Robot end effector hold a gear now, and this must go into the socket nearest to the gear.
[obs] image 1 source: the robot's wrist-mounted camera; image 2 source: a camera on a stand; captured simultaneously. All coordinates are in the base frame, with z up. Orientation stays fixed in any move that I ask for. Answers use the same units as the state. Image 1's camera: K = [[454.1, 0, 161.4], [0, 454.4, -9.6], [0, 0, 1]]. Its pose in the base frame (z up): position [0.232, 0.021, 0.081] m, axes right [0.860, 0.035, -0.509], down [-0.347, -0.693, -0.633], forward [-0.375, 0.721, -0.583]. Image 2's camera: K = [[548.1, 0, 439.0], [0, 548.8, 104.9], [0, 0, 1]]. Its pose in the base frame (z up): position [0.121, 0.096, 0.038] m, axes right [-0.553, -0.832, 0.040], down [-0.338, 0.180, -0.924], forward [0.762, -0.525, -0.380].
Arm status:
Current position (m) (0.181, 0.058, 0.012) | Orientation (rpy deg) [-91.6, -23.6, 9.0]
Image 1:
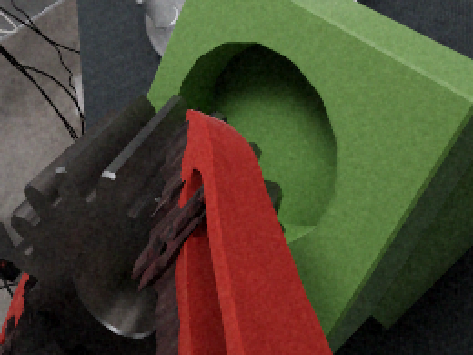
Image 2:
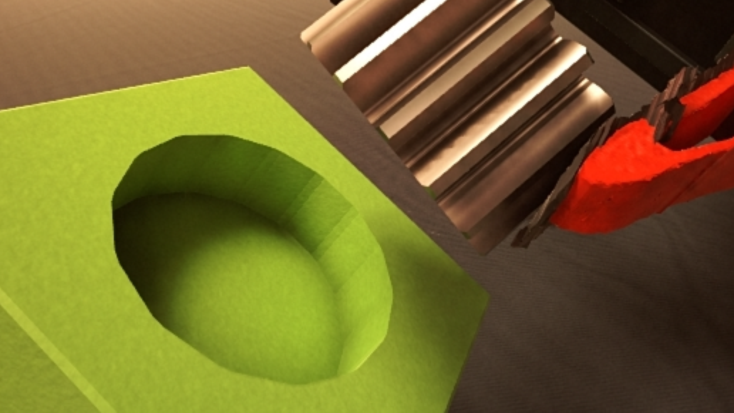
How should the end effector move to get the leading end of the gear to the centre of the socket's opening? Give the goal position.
(0.190, 0.075, -0.004)
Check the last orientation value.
[-91.6, -23.6, 9.0]
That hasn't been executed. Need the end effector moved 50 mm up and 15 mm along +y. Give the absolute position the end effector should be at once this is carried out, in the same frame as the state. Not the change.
(0.181, 0.073, 0.062)
